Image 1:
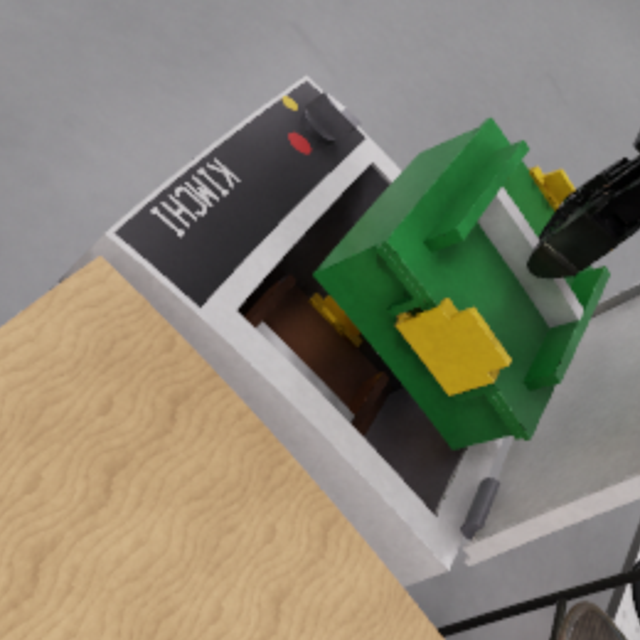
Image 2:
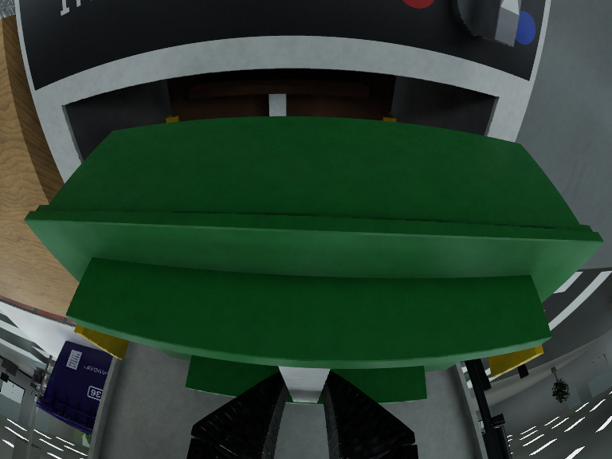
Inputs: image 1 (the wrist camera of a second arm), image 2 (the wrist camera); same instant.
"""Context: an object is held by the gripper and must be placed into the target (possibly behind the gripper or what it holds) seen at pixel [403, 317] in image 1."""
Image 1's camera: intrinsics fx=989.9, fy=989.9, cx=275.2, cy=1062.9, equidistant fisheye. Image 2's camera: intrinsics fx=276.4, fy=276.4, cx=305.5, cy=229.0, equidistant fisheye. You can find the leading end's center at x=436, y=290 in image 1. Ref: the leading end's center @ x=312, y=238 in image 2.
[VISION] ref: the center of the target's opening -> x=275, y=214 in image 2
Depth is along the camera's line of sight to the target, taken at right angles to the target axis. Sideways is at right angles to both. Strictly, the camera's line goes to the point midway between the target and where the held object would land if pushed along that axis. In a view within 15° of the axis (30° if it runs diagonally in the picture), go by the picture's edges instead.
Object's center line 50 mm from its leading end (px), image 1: x=498, y=268
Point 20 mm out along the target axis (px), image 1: x=426, y=305
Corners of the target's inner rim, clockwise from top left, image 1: x=372, y=161, x=520, y=330, x=436, y=517, x=235, y=310
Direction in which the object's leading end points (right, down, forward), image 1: [-0.68, -0.17, 0.71]
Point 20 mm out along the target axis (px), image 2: x=273, y=237
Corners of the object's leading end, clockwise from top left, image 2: x=112, y=130, x=520, y=143, x=427, y=299, x=195, y=289
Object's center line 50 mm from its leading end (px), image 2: x=308, y=320
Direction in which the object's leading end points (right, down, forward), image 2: [0.05, -0.75, 0.66]
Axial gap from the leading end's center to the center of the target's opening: 21.4 mm
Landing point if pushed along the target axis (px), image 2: x=310, y=214
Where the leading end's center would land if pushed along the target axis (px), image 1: x=412, y=303
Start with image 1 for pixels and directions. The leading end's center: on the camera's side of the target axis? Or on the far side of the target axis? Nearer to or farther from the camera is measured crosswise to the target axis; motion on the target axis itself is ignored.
Far side
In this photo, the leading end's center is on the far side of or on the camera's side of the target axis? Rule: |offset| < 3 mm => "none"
Far side
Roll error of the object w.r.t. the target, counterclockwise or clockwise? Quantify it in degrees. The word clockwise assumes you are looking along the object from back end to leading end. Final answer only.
Counterclockwise, 1°
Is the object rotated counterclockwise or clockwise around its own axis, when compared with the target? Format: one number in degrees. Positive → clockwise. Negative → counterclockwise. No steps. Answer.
-1
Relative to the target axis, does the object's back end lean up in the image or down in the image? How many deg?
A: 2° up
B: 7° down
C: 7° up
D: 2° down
B
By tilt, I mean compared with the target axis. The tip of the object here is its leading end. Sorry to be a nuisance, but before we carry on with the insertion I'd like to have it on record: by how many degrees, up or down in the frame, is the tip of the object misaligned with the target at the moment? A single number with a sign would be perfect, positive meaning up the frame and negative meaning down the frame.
+7°
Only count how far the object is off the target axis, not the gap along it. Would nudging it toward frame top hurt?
Yes
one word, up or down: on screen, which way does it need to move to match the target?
down
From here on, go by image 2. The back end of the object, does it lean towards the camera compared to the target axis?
No
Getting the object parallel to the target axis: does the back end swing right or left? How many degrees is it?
Right, 5°
